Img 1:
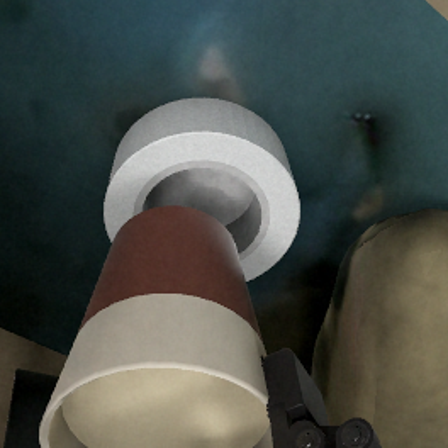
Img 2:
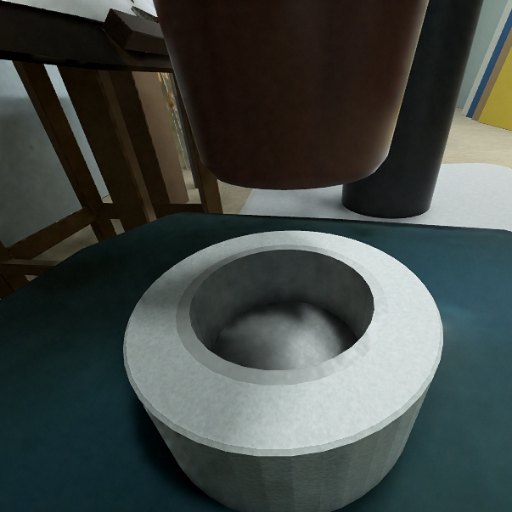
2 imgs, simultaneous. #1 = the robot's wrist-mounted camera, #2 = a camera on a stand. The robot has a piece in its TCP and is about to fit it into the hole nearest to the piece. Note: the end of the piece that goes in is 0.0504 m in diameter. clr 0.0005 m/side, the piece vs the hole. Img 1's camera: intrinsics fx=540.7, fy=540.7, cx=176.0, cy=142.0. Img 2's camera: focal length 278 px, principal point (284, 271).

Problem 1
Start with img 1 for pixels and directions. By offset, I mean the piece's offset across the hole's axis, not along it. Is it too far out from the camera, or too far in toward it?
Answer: Too far in toward the camera, 9 mm.
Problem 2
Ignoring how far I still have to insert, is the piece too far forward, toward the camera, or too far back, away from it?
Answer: It's too far forward.
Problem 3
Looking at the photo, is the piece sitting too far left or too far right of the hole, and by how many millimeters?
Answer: Too far left, 11 mm
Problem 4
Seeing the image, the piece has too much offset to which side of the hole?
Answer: The left
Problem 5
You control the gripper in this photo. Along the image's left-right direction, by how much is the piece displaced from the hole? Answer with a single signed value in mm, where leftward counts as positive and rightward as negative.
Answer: +11 mm
